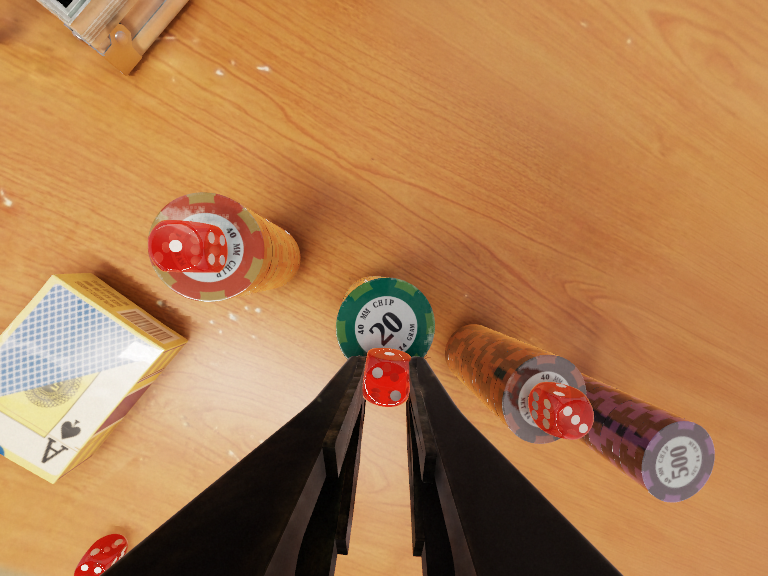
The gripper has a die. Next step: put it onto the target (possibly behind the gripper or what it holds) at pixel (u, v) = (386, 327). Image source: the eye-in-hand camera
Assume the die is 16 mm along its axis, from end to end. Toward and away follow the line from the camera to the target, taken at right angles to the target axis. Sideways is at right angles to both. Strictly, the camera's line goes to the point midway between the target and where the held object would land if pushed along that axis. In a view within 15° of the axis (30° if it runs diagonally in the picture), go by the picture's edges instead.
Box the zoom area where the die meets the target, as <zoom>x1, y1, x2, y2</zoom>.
<zoom>230, 190, 560, 520</zoom>
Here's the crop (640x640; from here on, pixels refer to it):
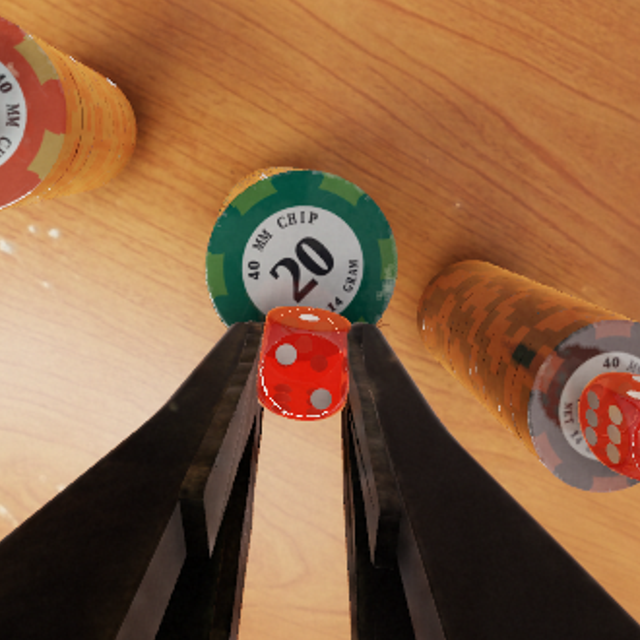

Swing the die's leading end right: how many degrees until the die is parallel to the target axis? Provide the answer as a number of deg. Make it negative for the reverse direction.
-6

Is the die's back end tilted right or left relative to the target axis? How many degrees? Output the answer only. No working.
left, 6°

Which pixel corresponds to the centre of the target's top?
(303, 266)

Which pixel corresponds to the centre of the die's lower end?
(304, 344)

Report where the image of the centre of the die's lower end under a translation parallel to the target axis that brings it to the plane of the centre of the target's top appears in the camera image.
(302, 339)

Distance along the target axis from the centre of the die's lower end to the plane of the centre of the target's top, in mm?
Unclear when looking along the axis: probably 0 to 8 mm. A side view would help.

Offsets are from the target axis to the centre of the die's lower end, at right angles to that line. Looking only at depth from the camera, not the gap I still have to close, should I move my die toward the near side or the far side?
Toward the near side.

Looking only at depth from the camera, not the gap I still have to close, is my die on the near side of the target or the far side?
It's on the far side.

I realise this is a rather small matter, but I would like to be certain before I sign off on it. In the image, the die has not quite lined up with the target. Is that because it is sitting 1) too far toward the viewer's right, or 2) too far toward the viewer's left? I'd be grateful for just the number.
2

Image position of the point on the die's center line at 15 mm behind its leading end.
(303, 374)

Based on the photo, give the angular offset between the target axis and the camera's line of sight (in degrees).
14°

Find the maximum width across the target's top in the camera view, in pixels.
195 px

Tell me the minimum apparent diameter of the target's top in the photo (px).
188 px
